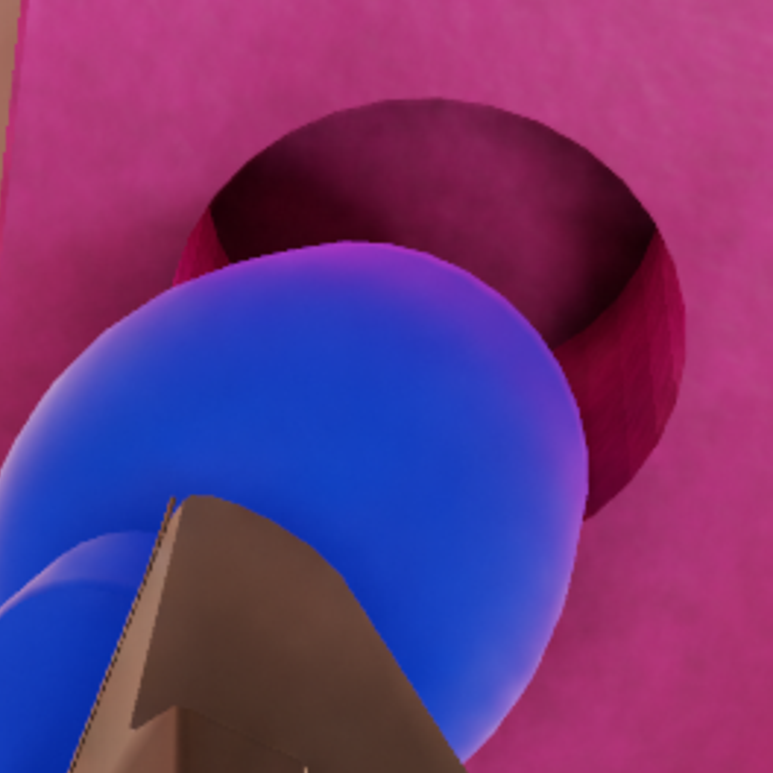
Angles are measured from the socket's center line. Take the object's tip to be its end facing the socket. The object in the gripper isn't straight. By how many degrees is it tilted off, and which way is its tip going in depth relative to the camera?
8°, tip away from the camera
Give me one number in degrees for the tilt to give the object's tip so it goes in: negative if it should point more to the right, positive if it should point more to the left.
+15°
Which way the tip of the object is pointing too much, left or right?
It points too much to the right.
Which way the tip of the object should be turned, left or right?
It should be turned to the left.
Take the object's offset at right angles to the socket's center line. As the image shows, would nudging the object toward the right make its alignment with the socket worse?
No
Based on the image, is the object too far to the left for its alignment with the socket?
Yes
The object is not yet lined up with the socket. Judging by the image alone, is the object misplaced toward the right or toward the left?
Toward the left
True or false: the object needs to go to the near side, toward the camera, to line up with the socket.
True
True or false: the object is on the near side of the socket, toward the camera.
False
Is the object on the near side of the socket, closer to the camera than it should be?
No
